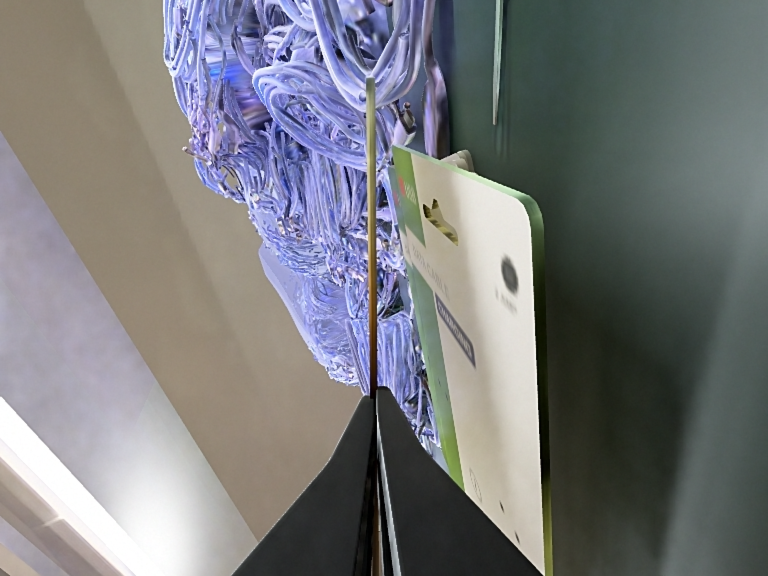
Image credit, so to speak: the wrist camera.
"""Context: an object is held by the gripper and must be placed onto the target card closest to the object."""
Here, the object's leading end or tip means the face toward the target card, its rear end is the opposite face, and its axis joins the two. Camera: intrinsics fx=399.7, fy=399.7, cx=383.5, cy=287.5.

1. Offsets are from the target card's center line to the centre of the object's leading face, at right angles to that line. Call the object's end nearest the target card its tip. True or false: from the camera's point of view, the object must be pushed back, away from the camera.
False
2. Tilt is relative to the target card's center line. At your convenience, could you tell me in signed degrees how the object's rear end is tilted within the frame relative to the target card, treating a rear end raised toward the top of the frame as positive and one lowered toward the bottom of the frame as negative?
+14°
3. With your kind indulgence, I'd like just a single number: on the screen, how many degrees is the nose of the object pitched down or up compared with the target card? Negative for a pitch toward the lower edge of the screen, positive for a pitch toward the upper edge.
-14°
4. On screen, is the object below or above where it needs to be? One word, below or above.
above
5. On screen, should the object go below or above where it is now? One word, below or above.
below
